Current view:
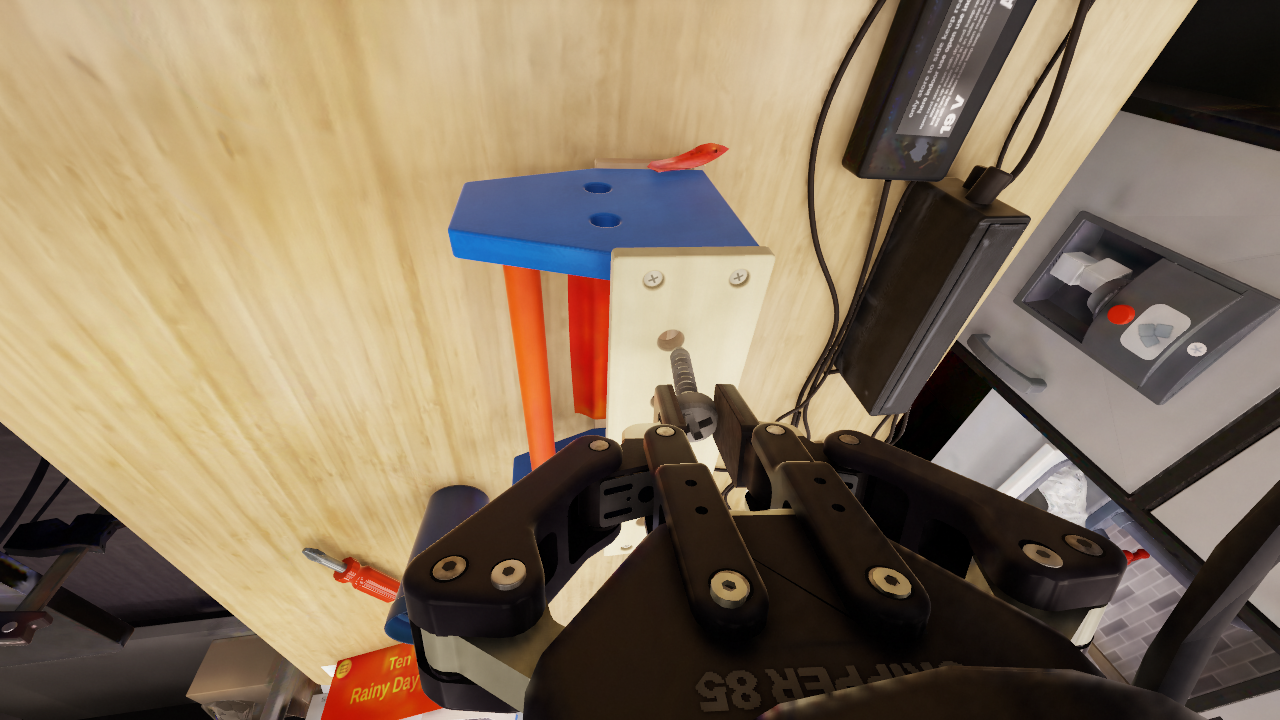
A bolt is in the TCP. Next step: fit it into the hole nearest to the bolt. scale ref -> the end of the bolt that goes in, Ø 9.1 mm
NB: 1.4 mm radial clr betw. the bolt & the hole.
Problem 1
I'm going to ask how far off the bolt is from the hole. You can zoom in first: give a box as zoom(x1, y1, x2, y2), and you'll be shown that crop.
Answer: zoom(640, 310, 740, 410)
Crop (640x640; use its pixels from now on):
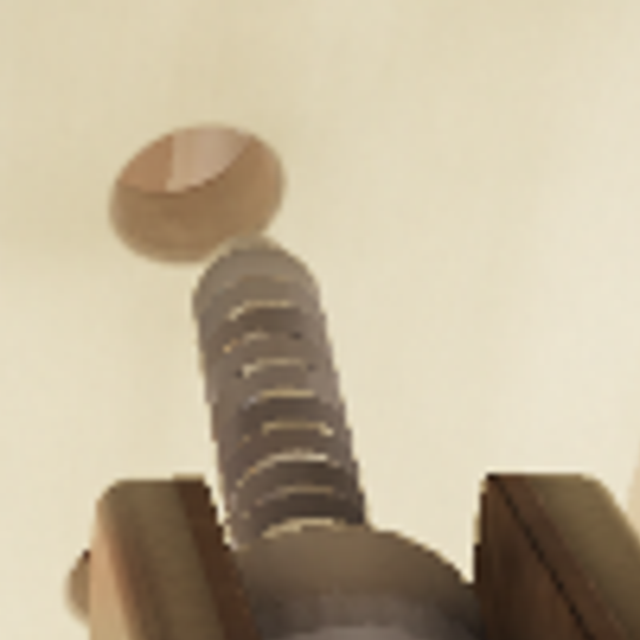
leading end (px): [249, 266]
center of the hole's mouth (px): [197, 197]
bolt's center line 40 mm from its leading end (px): [318, 630]
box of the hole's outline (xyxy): [115, 131, 279, 262]
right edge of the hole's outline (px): [277, 170]
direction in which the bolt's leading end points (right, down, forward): [-0.03, -0.56, 0.82]
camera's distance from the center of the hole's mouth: 21.3 cm
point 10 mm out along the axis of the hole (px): [226, 286]
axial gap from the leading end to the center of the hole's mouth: 6.6 mm
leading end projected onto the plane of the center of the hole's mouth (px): [229, 208]

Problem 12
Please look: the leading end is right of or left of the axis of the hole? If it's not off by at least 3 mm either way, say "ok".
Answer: ok

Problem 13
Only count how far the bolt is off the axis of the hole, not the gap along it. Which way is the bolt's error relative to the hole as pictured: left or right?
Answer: Right

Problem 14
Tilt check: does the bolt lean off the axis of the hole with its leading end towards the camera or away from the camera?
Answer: away

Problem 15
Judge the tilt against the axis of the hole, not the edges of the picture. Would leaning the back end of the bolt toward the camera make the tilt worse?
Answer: Yes

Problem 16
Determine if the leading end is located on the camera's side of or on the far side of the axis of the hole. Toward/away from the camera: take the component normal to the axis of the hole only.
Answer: far side

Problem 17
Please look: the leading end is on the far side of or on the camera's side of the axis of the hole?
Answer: far side

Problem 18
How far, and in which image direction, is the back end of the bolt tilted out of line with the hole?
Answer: 5° to the left

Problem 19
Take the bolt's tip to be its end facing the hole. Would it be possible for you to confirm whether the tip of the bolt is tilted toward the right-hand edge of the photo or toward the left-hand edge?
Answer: It is tilted toward the right-hand edge.
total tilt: 10°
